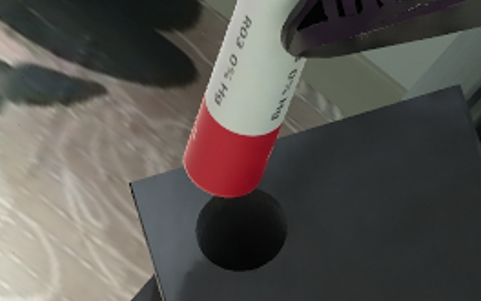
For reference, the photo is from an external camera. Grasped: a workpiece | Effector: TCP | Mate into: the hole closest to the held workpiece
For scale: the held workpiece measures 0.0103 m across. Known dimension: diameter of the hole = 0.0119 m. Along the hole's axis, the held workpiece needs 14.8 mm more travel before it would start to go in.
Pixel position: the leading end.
(220, 172)
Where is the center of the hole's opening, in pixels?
(241, 228)
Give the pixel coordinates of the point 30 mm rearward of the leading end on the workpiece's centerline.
(275, 21)
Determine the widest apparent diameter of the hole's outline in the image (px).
92 px
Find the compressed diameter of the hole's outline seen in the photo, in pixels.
83 px
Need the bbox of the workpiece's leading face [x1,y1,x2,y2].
[181, 141, 258, 204]
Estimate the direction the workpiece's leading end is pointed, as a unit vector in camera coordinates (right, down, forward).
[-0.19, 0.62, 0.76]
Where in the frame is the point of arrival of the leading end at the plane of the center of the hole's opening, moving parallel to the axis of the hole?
(231, 220)
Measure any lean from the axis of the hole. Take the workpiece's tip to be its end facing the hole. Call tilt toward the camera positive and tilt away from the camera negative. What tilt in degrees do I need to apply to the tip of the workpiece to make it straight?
-10.3°
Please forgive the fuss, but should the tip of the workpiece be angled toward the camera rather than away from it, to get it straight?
No
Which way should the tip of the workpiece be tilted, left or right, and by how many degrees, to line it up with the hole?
Right, 21.0 degrees
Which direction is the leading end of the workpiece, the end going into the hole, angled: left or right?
left
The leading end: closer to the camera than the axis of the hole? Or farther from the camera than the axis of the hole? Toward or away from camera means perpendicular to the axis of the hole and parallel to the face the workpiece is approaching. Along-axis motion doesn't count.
farther
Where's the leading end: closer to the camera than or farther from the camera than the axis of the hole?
farther
